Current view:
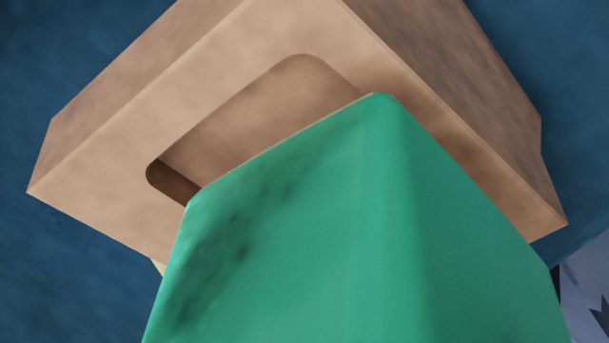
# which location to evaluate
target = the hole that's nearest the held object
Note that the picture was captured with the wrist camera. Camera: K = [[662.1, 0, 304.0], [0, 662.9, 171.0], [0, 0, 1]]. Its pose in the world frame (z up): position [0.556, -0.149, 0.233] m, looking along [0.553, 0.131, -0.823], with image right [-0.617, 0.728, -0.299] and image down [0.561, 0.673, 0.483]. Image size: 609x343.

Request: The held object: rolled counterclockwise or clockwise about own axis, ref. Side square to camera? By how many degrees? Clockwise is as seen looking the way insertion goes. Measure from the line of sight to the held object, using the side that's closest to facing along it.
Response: counterclockwise, 35°
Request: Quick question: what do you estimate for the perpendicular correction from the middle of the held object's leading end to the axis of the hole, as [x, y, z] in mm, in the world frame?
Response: [14.3, -4.6, 2.1]
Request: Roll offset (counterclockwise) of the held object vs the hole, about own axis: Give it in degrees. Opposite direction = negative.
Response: -3
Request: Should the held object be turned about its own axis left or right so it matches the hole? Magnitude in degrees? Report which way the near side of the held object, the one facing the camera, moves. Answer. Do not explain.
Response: left, 3°
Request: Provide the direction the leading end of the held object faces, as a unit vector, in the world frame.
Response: [-0.06, -0.35, -0.94]
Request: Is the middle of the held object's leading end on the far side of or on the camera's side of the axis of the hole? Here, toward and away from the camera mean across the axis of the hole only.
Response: camera's side
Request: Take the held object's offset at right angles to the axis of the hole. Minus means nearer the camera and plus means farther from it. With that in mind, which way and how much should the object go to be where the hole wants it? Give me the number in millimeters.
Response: +7 mm
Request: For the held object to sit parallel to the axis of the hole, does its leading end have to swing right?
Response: no
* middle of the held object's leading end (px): (372, 224)
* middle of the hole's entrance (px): (315, 190)
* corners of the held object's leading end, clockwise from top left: (188, 190), (383, 77), (545, 257), (364, 322)
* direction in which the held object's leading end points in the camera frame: [0.06, -0.72, 0.69]
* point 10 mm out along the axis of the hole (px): (317, 218)
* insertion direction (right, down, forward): [-0.03, -0.72, 0.69]
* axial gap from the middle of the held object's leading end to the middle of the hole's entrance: 19 mm
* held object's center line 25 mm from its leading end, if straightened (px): (384, 313)
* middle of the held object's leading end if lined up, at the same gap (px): (319, 246)
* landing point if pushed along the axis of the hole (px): (364, 168)
